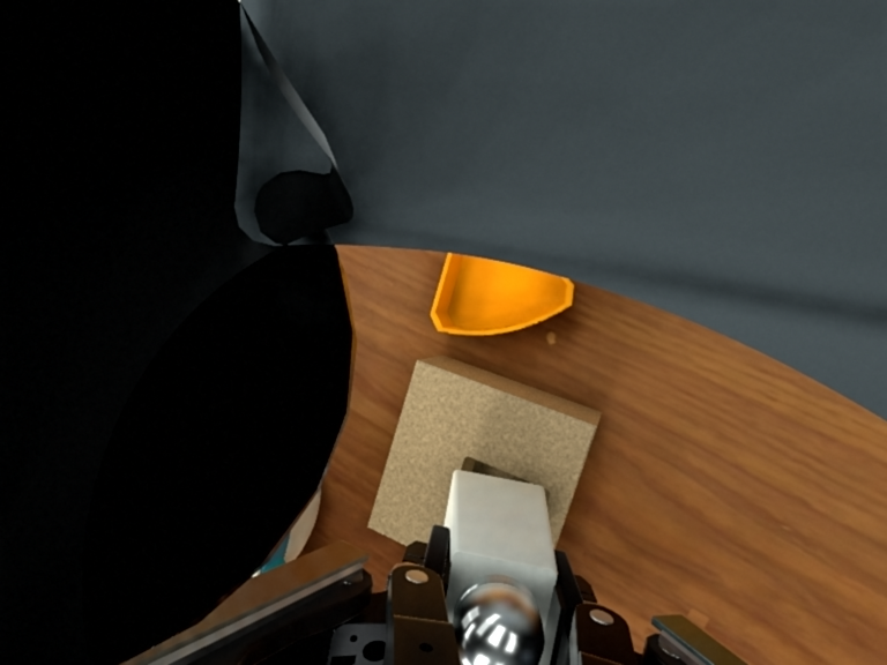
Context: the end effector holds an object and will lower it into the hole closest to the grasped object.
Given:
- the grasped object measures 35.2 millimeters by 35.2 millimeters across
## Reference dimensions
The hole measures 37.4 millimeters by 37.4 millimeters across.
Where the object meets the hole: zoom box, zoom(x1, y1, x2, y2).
zoom(250, 265, 650, 665)
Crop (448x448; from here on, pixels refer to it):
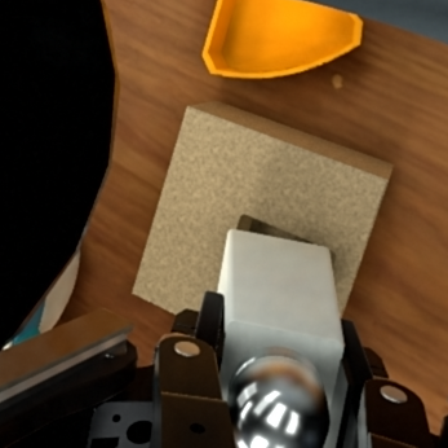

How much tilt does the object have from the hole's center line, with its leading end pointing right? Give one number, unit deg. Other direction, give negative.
-16

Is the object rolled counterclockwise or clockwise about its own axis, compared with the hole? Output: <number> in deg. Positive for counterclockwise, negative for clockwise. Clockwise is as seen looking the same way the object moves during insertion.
7

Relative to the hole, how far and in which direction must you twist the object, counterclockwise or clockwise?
Twist it 7° clockwise.

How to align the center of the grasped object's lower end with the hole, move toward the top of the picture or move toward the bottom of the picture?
Down

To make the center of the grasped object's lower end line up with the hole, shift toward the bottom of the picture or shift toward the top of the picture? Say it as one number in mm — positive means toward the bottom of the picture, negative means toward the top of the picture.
2.1

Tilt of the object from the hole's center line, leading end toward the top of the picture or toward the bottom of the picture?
Up
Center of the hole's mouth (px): (272, 279)
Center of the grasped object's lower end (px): (270, 286)
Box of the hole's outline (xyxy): [212, 212, 337, 347]
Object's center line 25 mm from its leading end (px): (271, 319)
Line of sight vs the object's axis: 23°
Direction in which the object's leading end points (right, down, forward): [0.07, -0.06, 1.00]
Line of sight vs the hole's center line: 24°
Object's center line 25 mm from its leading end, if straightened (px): (249, 314)
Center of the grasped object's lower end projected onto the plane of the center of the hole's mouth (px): (278, 274)
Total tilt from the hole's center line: 16°
